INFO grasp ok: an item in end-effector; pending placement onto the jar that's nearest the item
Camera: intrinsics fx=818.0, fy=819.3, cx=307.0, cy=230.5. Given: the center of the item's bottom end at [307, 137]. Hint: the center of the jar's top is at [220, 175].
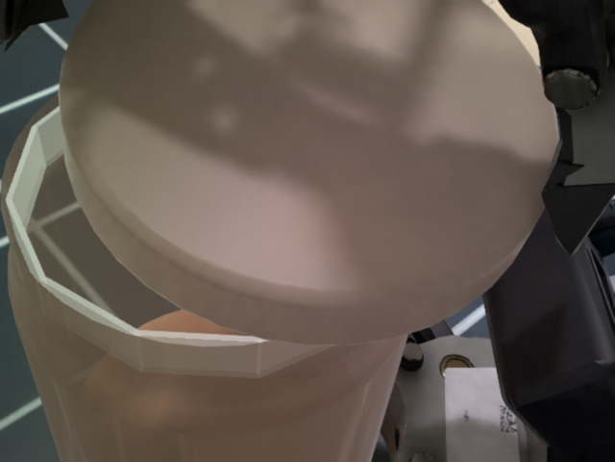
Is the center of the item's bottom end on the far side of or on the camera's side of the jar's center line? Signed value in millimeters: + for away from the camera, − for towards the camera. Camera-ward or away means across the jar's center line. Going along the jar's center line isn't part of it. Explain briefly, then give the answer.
Leading end at [307, 137], jar at [220, 175]
Gap along the axis ≈ 15.9 mm
Pushed straight on, it lands at [301, 186]
Its miss has a component of 6.4 px towards the camera
Scale that way ≈ 2.92 px/mm
Offset = 6.4 / 2.92 = 2.2 mm
So: -2.2
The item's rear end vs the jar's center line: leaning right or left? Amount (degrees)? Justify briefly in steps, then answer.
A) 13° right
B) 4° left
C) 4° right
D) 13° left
Leading end at [307, 137]
10 mm back along its center line: [313, 107]
If it were straight, that would be at [310, 102]
The difference has a component of 3.2 px right
At about 4.57 px/mm, that's 3.2 / 4.57 = 0.7 mm
Its rear end leans asin(0.7 / 10) = 4° that way, so its leading end points left
So: C
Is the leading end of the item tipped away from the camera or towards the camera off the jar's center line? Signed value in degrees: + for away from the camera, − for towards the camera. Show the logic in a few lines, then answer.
If it were straight, the item would be seen about 48° from end-on
It's seen about 41° from end-on
Its rear end leans 48 - 41 = 7° towards the camera, so its leading end points away from the camera
So: +7
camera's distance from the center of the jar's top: 20.0 cm
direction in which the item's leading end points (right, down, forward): [-0.15, 0.55, 0.82]
